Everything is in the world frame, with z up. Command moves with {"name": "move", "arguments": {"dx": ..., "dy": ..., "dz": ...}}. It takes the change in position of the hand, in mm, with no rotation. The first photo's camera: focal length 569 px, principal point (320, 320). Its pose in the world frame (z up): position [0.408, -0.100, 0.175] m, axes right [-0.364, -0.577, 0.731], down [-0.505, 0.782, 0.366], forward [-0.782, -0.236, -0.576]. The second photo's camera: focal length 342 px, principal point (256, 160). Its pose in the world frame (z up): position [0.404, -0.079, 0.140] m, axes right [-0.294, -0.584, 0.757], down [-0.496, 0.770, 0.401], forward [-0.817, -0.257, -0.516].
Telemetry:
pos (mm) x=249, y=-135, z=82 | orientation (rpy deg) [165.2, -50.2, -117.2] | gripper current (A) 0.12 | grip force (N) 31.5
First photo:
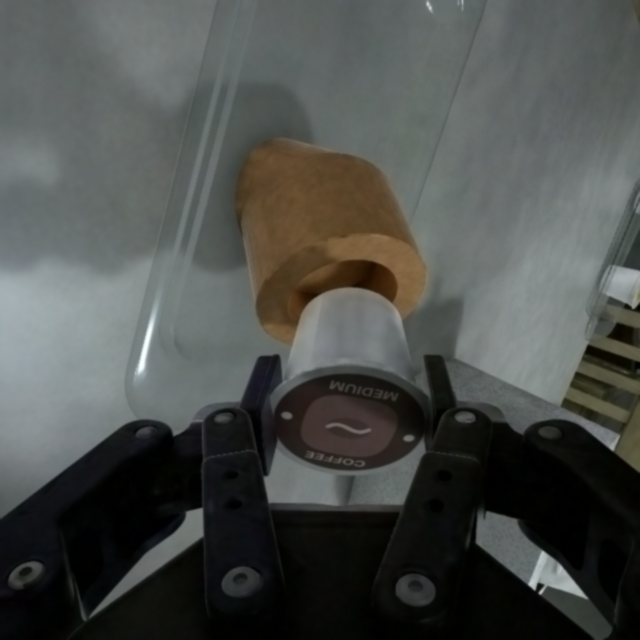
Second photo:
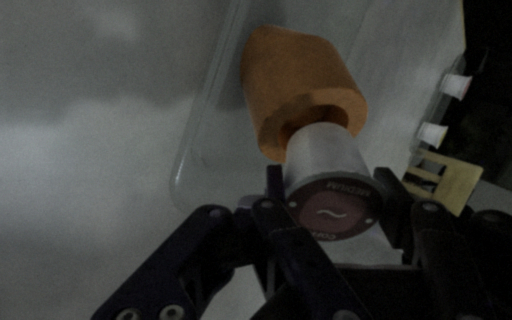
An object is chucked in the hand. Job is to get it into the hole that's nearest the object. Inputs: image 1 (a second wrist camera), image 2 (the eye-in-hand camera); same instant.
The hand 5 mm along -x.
{"name": "move", "arguments": {"dx": -5, "dy": 0, "dz": 0}}

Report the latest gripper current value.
0.12 A
